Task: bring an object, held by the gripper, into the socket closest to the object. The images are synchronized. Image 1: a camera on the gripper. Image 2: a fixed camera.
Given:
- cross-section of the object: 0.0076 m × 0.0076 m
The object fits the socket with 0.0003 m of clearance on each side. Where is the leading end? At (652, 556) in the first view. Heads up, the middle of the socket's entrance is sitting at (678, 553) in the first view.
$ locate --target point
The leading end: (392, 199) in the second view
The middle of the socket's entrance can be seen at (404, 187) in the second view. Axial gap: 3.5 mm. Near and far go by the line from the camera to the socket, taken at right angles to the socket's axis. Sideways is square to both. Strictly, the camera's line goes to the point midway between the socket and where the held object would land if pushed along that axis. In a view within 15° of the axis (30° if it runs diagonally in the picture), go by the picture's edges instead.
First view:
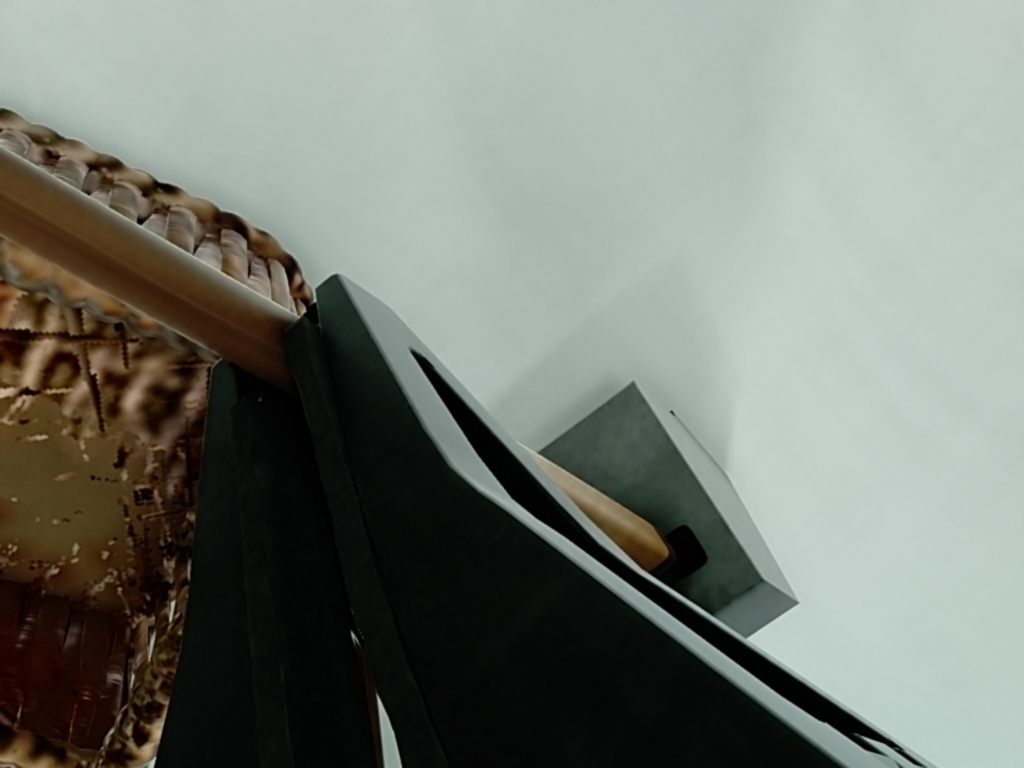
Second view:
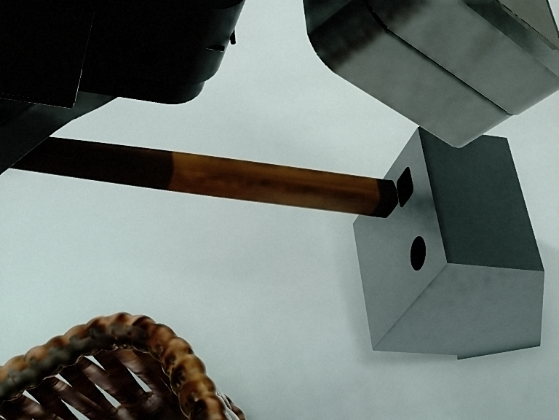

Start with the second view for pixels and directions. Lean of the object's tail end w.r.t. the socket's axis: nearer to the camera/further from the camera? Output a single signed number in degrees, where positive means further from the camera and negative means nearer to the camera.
-0.6
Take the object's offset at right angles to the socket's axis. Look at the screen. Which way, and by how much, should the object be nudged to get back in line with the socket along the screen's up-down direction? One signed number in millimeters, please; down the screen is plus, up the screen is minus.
-3.4 mm
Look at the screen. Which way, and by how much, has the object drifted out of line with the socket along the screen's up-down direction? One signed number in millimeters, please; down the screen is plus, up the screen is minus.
+3.4 mm
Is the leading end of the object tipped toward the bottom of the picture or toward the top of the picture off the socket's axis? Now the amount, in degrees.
down, 1.1 deg
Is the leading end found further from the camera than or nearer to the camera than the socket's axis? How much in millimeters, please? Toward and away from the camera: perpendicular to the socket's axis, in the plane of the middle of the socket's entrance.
nearer, 1.2 mm
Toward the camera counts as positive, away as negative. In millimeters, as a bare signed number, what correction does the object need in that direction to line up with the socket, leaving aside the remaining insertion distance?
-1.2
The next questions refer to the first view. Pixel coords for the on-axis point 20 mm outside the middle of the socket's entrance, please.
(637, 529)
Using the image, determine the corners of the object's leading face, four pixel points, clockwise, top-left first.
(623, 551), (658, 525), (681, 560), (646, 586)
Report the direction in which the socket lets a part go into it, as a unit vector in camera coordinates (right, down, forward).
[0.45, 0.32, 0.84]
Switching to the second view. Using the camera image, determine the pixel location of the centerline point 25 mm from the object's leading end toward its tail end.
(297, 187)
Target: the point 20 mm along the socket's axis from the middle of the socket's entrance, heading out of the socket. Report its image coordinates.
(329, 178)
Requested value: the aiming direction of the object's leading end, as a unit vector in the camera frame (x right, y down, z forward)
[0.94, 0.11, 0.31]
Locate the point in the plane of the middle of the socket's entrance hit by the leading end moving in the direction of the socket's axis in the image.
(405, 201)
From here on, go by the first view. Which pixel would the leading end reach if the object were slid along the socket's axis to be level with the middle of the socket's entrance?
(659, 559)
